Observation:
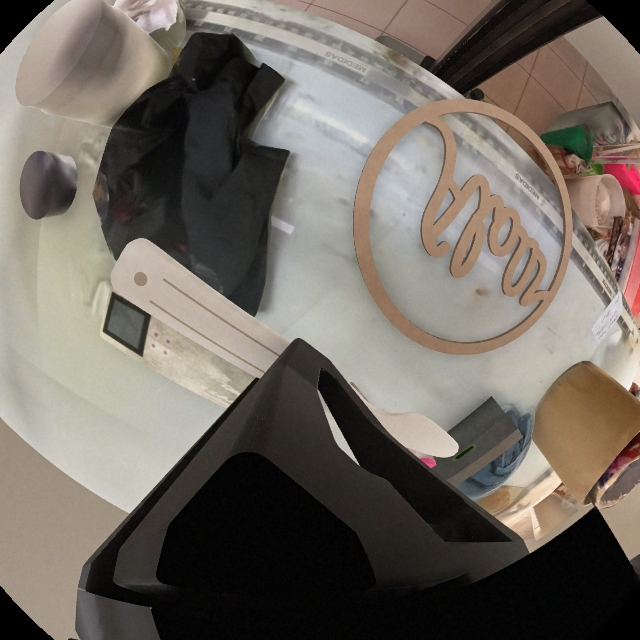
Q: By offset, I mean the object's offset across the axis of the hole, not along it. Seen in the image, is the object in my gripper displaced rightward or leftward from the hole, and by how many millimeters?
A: Rightward, 2.8 mm

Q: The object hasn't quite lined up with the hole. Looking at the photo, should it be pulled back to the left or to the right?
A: It should be pulled back to the left.

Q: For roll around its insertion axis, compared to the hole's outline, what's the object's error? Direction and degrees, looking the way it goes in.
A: Counterclockwise 6°

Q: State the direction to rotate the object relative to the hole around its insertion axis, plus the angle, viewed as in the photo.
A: clockwise, 6°

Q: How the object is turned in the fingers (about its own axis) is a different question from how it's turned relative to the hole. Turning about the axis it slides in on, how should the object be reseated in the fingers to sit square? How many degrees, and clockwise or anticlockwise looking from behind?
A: 6 degrees clockwise

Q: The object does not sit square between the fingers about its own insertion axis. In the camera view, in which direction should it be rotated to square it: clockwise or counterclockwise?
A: Clockwise

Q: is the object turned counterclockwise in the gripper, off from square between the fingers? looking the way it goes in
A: yes

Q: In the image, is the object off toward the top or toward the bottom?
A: Bottom

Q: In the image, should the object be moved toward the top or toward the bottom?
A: Top

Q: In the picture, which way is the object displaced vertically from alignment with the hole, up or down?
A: Down
